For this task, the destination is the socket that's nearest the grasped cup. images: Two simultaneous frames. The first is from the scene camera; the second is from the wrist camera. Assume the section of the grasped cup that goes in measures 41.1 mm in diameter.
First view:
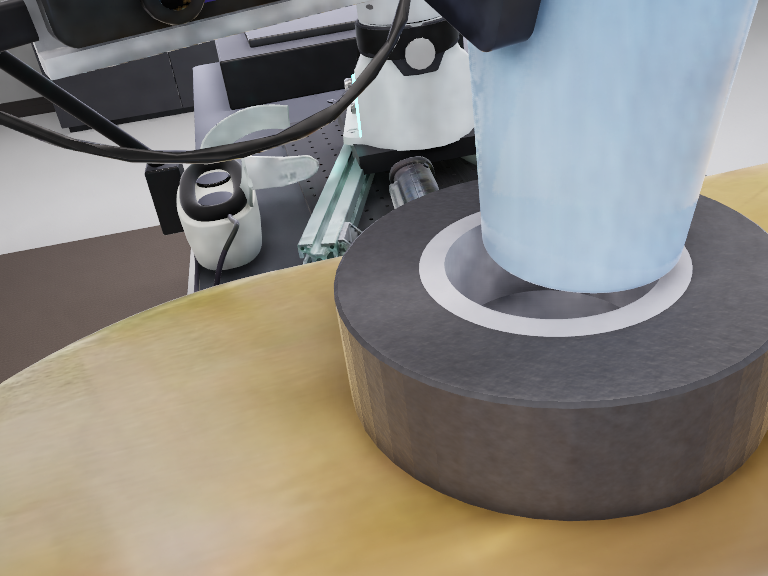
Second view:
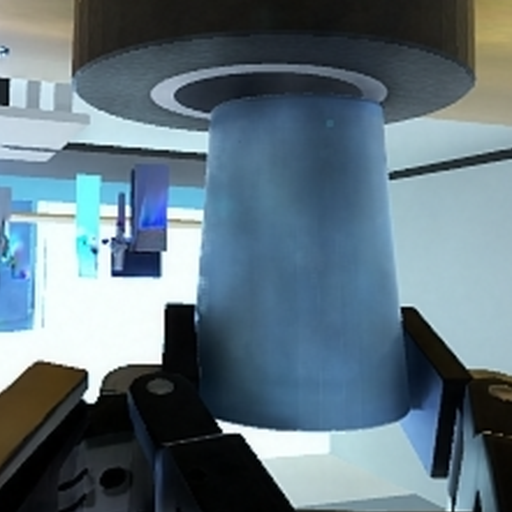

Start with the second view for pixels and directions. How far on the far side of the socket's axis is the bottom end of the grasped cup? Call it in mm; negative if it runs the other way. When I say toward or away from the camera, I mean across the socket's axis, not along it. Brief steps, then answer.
The second view: leading end at (294, 108), socket at (266, 98)
The first view: leading end at (578, 240), socket at (550, 258)
Let g be the gap along the axis, d the offset away from the second view's camera, and s the offset to the right in the second view
s ≈ 6.3 mm
In the second view it looks 2.3 mm out along the axis: 0.97 g + 0.24 d = 2.3
In the first view it looks 5.5 mm across the axis (right is positive): 0.77 d + 0.64 s = 5.5
Solving: g = 1.9 mm, d = 1.9 mm
So: 1.9
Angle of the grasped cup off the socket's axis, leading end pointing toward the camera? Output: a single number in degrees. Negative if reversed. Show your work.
If it were straight, the grasped cup would be seen about 77° from end-on
It's seen about 81° from end-on
Its rear end leans 81 - 77 = 4° away from the camera, so its leading end points toward the camera
So: 4
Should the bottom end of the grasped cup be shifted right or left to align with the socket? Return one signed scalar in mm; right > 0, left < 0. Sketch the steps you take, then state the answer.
Leading end at (294, 108), socket at (266, 98)
Gap along the axis ≈ 1.9 mm
Pushed straight in, it lands at (295, 99)
Its miss has a component of 28.2 px right
Scale that way ≈ 4.51 px/mm
Offset = 28.2 / 4.51 = 6.3 mm
So: -6.3
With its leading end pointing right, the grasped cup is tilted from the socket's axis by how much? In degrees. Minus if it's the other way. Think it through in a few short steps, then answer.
Leading end at (294, 108)
50 mm back along its center line: (295, 330)
If it were straight, that would be at (292, 332)
The difference has a component of 3.1 px right
At about 4.57 px/mm, that's 3.1 / 4.57 = 0.7 mm
Its rear end leans asin(0.7 / 50) = 1° that way, so its leading end points left
So: -1
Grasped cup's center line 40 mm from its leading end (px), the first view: (600, 34)
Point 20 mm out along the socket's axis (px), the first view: (550, 163)
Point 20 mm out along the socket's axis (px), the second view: (265, 186)
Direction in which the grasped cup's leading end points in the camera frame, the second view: [0.00, -1.00, 0.01]
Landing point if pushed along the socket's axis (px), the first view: (578, 249)
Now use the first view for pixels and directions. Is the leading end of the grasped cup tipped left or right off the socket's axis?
Left
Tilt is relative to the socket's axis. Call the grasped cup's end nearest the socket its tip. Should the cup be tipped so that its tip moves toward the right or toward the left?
Its tip should move toward the right.
